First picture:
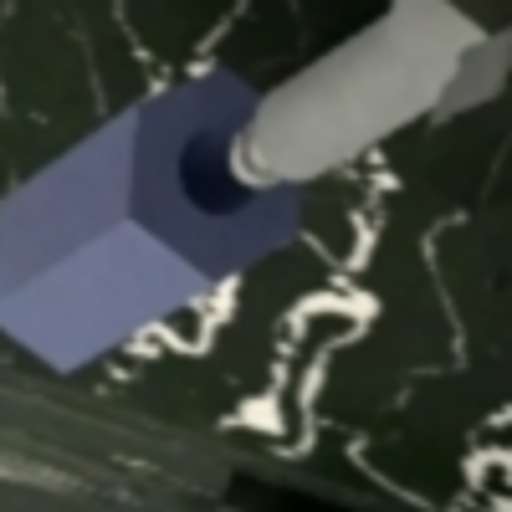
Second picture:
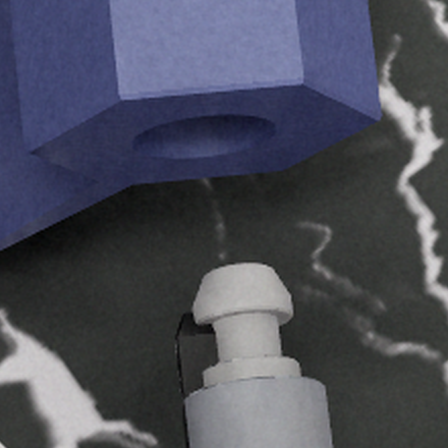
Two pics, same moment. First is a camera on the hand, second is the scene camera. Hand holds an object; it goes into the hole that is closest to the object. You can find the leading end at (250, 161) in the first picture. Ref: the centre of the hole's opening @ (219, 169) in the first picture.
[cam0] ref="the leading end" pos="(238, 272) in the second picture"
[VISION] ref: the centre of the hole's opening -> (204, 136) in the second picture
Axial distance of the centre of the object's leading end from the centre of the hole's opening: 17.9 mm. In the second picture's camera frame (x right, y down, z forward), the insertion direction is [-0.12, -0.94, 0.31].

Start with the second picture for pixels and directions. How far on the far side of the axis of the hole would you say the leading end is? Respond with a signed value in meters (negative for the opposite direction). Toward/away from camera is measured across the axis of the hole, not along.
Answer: -0.0066

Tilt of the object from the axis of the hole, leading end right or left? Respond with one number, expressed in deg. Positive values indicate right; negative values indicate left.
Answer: 0

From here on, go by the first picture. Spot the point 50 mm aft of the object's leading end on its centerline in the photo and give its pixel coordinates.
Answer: (421, 53)

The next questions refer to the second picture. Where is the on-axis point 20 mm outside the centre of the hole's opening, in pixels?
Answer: (223, 307)

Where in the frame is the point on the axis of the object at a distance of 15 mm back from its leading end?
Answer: (253, 403)

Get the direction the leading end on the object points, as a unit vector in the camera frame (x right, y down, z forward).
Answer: [-0.12, -0.94, 0.32]

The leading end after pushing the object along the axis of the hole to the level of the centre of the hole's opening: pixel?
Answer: (220, 118)

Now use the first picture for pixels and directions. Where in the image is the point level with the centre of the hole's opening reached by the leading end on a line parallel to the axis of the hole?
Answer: (195, 196)

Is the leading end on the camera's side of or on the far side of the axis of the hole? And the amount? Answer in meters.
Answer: camera's side, 0.0068 m

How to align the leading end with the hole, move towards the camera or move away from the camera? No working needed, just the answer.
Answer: away

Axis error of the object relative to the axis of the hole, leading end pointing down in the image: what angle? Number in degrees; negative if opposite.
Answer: 0

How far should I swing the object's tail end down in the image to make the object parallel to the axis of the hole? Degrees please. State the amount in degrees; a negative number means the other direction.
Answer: 0

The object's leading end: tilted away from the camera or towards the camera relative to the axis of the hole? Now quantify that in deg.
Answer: away, 1 degree
